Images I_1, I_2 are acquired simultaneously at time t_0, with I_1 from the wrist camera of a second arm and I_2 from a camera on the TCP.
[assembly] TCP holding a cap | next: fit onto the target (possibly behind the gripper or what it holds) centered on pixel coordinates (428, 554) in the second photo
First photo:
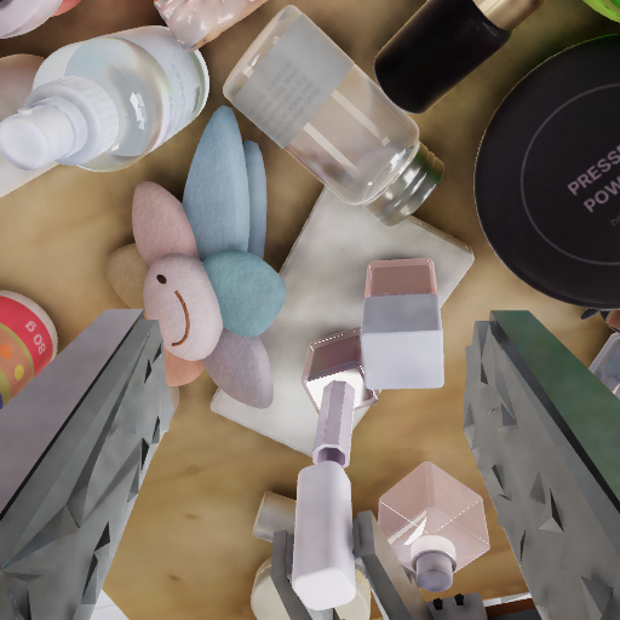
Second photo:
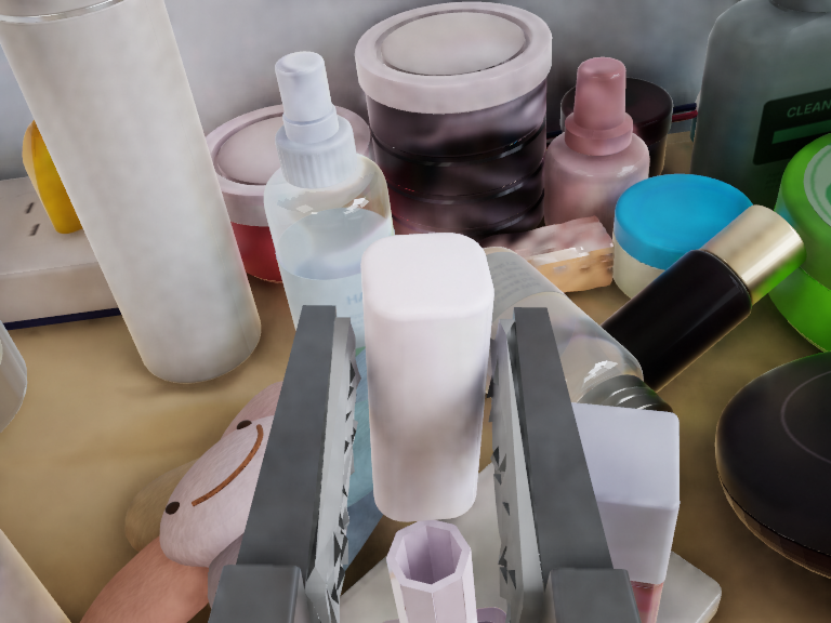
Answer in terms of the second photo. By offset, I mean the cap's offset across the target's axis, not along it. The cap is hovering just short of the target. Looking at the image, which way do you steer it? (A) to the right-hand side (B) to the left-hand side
B
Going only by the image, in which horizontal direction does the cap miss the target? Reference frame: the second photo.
Rightward
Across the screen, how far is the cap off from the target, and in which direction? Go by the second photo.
1 mm to the right
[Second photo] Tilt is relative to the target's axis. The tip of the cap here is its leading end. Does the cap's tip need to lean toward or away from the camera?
It needs to lean toward the camera.
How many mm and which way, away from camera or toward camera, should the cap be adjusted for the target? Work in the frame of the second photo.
4 mm toward the camera.
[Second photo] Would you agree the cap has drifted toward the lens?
No
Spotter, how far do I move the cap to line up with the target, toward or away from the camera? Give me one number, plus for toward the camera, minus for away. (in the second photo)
+4 mm
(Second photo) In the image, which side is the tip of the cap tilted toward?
Left
